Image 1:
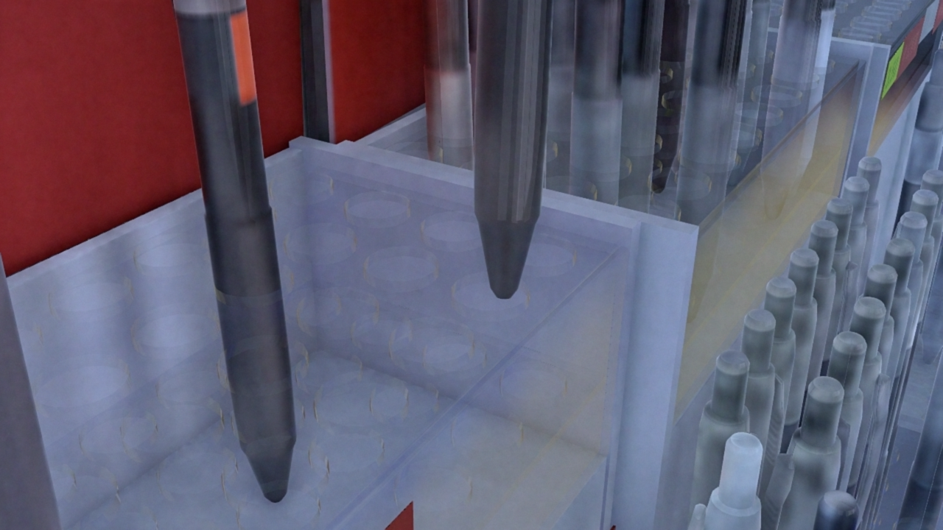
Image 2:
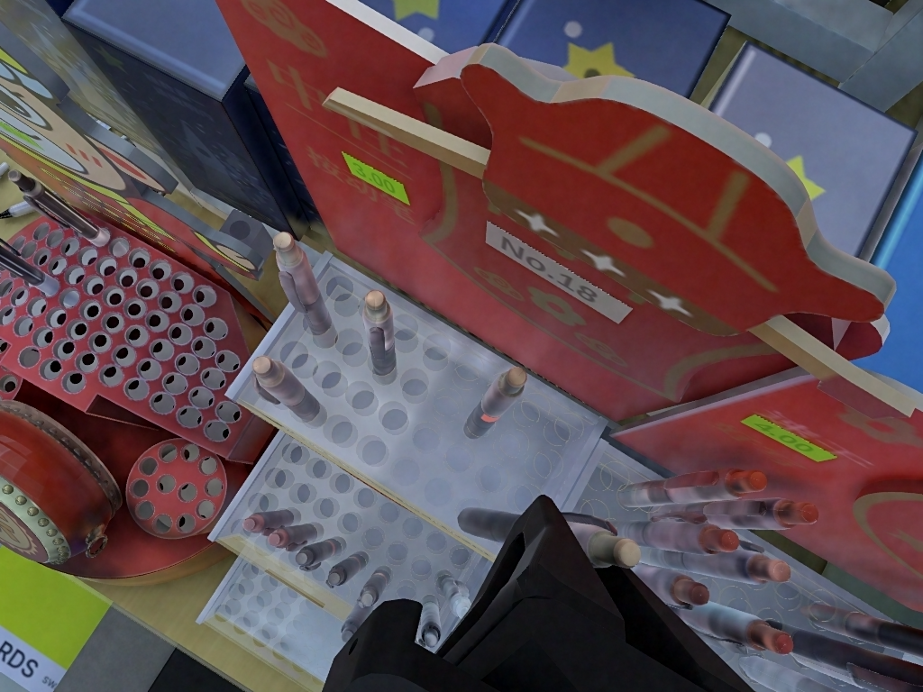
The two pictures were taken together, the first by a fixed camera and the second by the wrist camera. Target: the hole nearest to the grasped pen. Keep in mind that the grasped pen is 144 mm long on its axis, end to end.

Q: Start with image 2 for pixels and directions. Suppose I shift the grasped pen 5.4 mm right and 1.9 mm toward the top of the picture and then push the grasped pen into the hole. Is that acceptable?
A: No. Tilt the grasped pen's tail end 12.4 degrees left, pivoting on its leading end. Then make that move, and guide it straight in.
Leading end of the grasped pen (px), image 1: [503, 296]
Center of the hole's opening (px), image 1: [490, 291]
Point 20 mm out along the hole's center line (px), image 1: [495, 177]
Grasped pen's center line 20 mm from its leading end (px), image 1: [509, 170]
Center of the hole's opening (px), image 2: [473, 513]
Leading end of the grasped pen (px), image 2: [461, 518]
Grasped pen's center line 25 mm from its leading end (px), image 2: [477, 521]
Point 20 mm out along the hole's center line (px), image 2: [476, 515]
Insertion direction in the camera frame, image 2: [-0.04, 0.20, 0.98]
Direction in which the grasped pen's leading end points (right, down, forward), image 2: [-0.26, 0.19, 0.95]
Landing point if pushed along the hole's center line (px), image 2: [461, 518]
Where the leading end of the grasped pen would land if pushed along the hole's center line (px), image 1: [503, 308]
